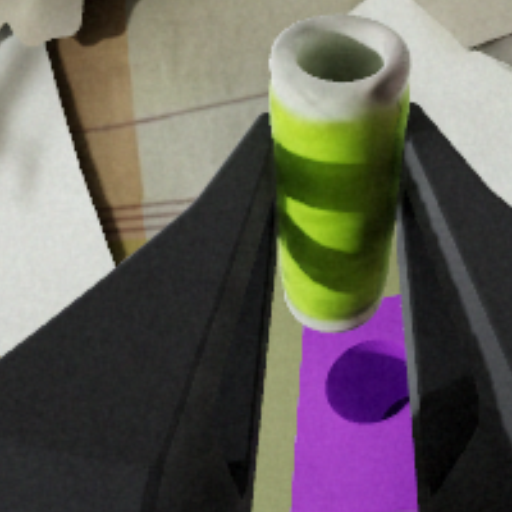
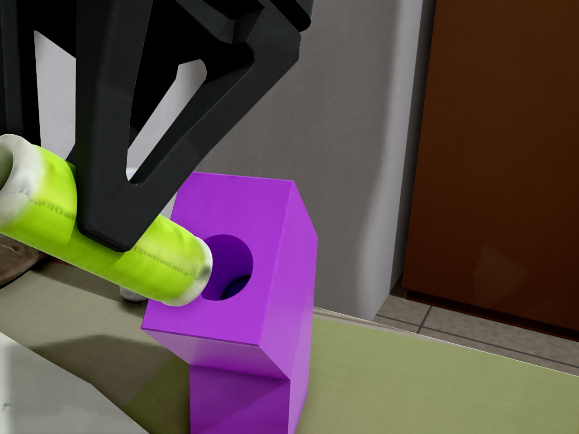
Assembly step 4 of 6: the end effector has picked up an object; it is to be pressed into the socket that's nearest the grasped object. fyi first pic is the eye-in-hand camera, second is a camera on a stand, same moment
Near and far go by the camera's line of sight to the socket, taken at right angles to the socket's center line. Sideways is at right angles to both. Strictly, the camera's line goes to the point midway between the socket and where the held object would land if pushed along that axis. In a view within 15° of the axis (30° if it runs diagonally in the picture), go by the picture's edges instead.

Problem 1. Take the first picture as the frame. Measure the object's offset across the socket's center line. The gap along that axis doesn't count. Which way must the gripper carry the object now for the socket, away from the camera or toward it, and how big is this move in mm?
Toward the camera, 8.7 mm.

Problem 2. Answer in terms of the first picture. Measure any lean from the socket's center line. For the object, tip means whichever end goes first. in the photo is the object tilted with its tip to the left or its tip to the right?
left

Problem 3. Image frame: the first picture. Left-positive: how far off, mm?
-6.3 mm

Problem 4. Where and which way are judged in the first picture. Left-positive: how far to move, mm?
6.3 mm

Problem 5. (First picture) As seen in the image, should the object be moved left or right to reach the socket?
Left
